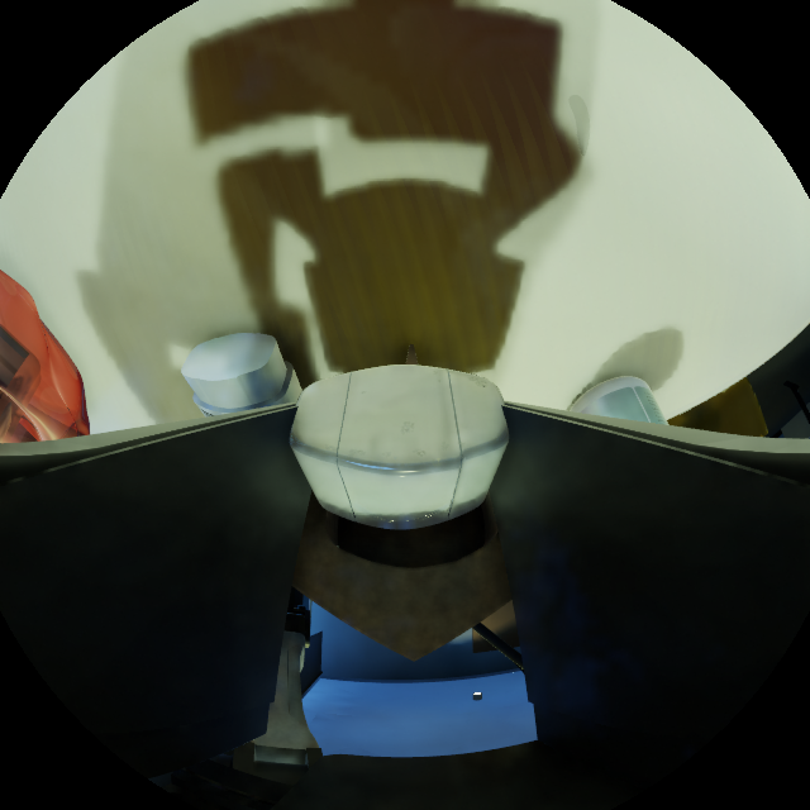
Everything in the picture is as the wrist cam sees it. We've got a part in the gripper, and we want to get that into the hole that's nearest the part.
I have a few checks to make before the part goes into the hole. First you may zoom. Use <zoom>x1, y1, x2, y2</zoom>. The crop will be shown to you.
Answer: <zoom>230, 330, 580, 680</zoom>
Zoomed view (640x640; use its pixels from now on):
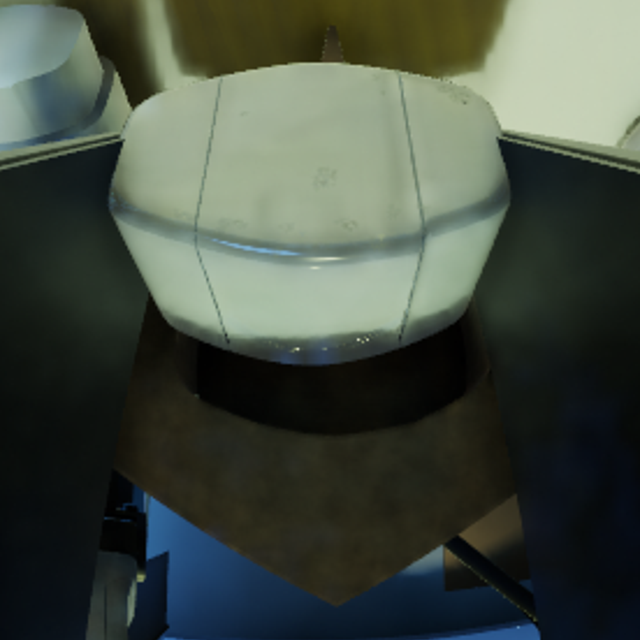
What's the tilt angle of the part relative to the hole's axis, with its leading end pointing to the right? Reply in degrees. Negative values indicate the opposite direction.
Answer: 1
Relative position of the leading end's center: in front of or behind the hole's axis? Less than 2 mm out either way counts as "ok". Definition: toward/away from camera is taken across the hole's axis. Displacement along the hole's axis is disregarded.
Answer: behind
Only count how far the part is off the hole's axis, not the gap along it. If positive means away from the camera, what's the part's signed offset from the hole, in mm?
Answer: +8 mm
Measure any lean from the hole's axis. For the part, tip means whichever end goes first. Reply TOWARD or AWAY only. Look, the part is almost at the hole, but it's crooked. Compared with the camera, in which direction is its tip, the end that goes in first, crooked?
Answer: TOWARD
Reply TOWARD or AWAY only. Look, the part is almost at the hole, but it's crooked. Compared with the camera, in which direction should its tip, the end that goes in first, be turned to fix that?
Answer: AWAY
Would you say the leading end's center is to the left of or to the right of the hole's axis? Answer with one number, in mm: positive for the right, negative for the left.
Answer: -3
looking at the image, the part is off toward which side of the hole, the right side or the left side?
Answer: the left side
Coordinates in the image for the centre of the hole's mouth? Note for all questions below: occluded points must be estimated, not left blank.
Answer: [334, 328]
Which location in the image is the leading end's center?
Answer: [313, 267]
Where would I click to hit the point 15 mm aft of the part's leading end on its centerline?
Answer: [310, 205]
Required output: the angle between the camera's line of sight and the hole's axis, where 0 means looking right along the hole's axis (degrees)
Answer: 19 degrees
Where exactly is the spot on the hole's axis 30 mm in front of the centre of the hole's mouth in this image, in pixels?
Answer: [340, 231]
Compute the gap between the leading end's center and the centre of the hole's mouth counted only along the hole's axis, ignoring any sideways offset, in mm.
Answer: 4 mm
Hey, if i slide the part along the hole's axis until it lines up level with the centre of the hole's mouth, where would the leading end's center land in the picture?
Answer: [313, 278]
